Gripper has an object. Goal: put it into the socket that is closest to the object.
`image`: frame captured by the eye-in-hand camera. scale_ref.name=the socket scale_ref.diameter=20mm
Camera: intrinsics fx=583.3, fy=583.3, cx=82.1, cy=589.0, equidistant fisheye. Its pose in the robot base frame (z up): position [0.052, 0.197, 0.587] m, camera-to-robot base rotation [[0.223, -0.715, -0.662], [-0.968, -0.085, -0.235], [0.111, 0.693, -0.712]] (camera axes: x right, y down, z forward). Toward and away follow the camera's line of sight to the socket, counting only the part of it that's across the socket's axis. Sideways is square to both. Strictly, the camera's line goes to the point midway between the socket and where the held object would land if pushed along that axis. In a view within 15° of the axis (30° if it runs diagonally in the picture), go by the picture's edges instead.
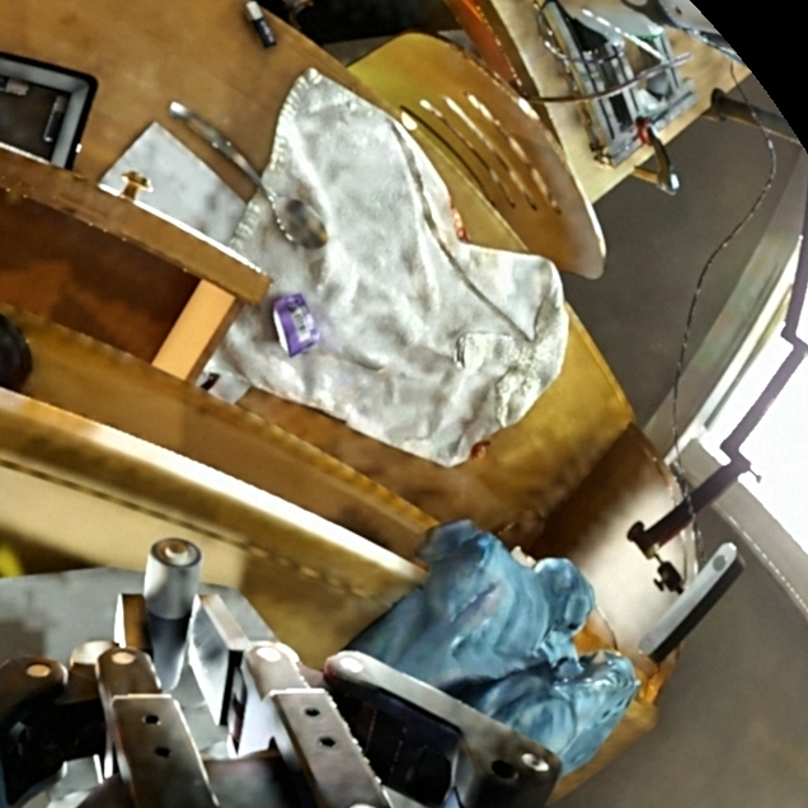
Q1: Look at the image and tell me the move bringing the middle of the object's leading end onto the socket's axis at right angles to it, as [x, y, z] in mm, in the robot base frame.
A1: [-1.0, -12.5, -1.9]
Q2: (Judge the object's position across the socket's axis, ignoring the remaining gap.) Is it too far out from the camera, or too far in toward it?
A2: Too far in toward the camera, 9 mm.
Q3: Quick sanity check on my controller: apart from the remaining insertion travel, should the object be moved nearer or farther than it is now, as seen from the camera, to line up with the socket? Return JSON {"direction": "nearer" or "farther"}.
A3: {"direction": "farther"}
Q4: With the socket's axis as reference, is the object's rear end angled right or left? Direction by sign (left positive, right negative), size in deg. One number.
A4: 14.5
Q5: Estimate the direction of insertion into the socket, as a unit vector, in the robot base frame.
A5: [-1.00, 0.08, 0.00]
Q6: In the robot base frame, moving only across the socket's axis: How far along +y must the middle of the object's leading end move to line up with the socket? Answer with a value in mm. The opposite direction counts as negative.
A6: -13
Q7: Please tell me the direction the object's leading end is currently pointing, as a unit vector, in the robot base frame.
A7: [-0.98, -0.20, 0.06]
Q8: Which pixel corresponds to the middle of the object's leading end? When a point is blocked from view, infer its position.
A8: x=156, y=676
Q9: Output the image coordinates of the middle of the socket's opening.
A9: x=184, y=683
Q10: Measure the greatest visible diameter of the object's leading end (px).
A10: 44 px
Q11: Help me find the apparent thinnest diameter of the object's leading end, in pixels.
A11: 33 px
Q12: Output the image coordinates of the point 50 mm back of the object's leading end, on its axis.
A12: x=176, y=550
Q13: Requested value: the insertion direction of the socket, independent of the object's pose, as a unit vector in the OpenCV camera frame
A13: [-0.30, 0.71, 0.64]
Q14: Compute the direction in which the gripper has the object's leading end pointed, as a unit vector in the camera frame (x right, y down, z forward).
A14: [-0.02, 0.76, 0.65]
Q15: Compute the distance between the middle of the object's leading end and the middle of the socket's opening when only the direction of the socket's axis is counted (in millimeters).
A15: 4 mm
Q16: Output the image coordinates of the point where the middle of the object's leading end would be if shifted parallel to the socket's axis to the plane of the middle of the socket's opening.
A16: x=151, y=684
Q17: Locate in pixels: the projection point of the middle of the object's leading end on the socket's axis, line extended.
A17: x=189, y=675
